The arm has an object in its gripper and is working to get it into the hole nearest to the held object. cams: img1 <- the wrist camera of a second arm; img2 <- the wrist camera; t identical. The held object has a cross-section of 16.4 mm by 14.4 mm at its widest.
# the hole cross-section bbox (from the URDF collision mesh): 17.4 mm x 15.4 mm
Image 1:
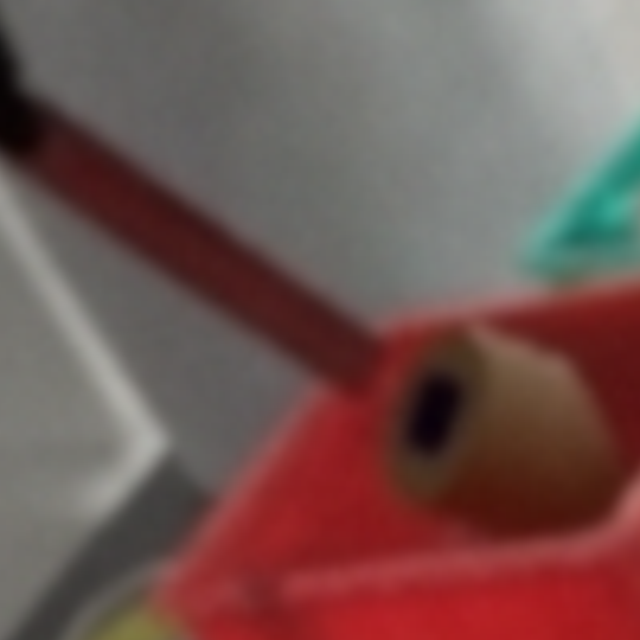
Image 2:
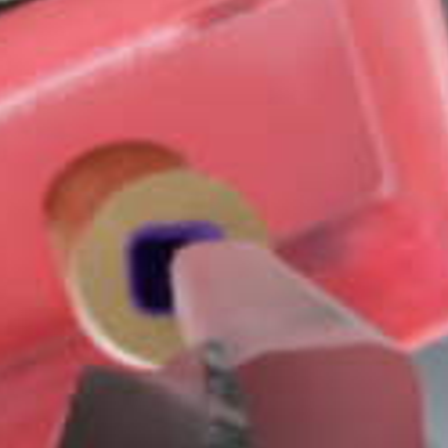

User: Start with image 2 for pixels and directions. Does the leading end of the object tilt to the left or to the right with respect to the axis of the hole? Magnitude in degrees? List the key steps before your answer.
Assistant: Leading end at (219, 281)
50 mm back along its center line: (245, 319)
If it were straight, that would be at (289, 259)
The difference has a component of 42.1 px to the left
At about 7.12 px/mm, that's 42.1 / 7.12 = 5.9 mm
Its rear end leans asin(5.9 / 50) = 7° that way, so its leading end points to the right
Answer: right, 7°
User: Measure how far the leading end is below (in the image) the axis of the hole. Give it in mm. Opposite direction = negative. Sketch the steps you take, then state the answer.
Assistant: Leading end at (219, 281), hole at (177, 268)
Gap along the axis ≈ 19.9 mm
Pushed straight in, it lands at (198, 288)
Its miss has a component of 19.3 px toward the bottom of the picture
Scale that way ≈ 5.26 px/mm
Offset = 19.3 / 5.26 = 3.7 mm
Answer: 3.7
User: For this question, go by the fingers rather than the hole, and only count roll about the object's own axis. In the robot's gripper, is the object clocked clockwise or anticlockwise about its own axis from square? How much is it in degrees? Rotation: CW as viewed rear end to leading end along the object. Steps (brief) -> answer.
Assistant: Across its leading end, its midline runs from (172, 285) to (265, 277)
Square in the fingers, that would run from (176, 263) to (261, 300)
So it's rolled about 28° anticlockwise
Answer: anticlockwise, 28°
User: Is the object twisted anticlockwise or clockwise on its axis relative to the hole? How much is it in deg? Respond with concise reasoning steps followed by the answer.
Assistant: Across its leading end, its midline runs from (172, 285) to (265, 277)
Matched to the hole, that would run from (172, 285) to (265, 278)
So it's rolled about 1° anticlockwise
Answer: anticlockwise, 1°
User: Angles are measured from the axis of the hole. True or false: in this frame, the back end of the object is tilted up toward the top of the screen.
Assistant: False
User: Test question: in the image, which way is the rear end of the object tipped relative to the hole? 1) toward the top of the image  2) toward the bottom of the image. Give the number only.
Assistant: 2
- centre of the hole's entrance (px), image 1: (433, 414)
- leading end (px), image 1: (358, 362)
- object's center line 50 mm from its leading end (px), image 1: (197, 252)
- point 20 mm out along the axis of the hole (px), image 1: (359, 384)
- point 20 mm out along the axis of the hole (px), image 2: (196, 260)
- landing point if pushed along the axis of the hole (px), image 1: (432, 391)
